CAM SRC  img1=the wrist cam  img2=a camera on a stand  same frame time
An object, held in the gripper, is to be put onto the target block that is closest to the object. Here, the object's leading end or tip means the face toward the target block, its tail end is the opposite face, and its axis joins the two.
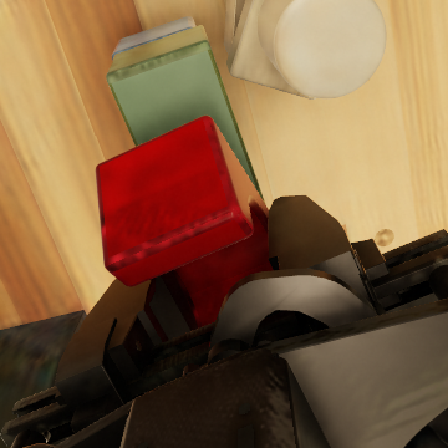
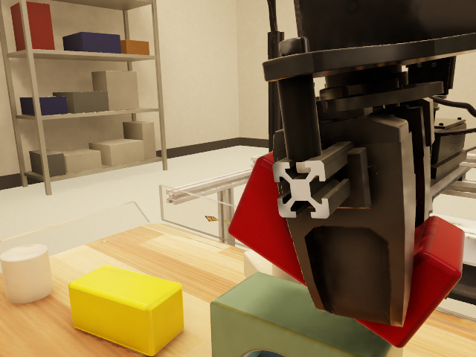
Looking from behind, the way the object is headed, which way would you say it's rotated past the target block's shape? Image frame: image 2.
Counterclockwise.

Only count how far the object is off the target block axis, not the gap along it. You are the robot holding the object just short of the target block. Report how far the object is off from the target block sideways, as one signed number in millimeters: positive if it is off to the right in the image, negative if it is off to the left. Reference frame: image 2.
+5.8 mm

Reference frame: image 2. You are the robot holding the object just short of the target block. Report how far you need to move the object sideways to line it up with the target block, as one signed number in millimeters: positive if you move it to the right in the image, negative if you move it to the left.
-5.8 mm

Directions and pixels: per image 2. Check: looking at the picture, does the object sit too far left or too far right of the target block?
Too far right

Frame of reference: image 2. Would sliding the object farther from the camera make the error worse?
No

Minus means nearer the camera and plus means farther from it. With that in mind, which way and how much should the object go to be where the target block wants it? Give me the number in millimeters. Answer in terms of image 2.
+4.0 mm

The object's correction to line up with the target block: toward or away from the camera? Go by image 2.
Away

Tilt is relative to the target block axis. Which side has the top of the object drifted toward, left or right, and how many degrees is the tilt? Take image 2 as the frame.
Right, 23°

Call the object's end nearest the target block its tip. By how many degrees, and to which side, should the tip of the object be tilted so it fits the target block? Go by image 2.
23° to the right

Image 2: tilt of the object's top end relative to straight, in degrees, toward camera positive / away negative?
+12°

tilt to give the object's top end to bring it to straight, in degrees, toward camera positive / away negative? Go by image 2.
-12°
